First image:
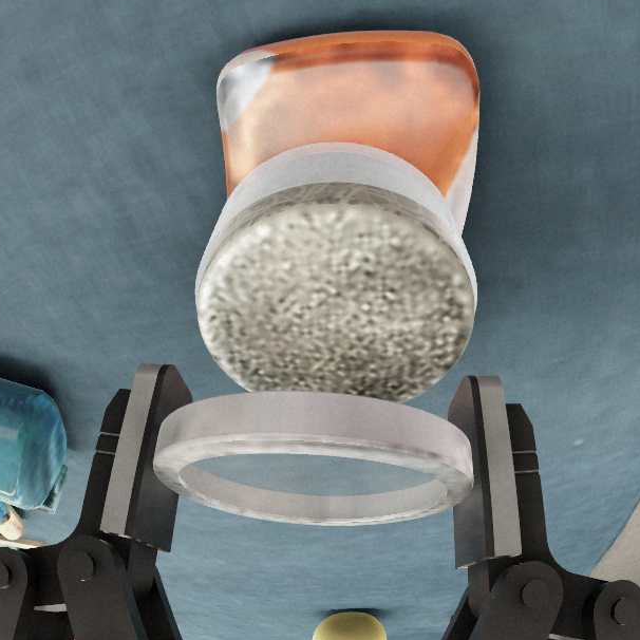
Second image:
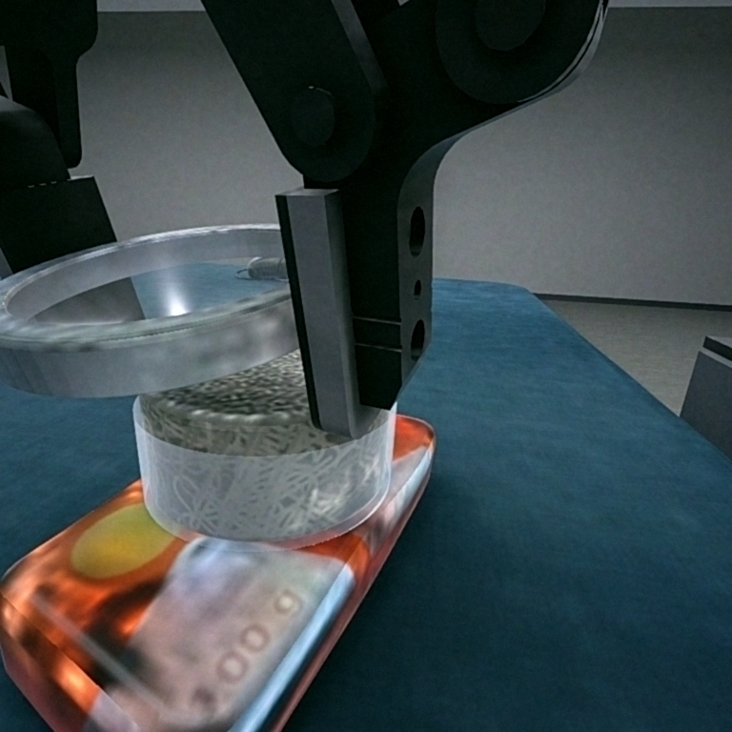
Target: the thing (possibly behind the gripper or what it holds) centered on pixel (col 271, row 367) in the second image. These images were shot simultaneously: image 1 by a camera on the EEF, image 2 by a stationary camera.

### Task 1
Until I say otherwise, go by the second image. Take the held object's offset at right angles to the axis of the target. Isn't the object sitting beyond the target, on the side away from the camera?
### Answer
No
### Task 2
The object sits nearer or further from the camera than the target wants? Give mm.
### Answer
Nearer, 12 mm.
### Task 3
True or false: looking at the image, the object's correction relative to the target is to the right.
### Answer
True
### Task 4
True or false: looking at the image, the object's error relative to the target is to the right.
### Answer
False
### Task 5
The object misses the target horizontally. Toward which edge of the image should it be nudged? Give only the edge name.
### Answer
right
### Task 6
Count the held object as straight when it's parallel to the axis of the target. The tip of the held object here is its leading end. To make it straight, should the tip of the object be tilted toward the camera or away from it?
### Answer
The tip should be tilted 9° toward the camera.
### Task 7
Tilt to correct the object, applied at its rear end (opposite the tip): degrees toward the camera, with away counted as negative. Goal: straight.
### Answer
-9°
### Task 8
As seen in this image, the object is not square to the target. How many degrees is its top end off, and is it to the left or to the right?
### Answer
9 degrees, to the left
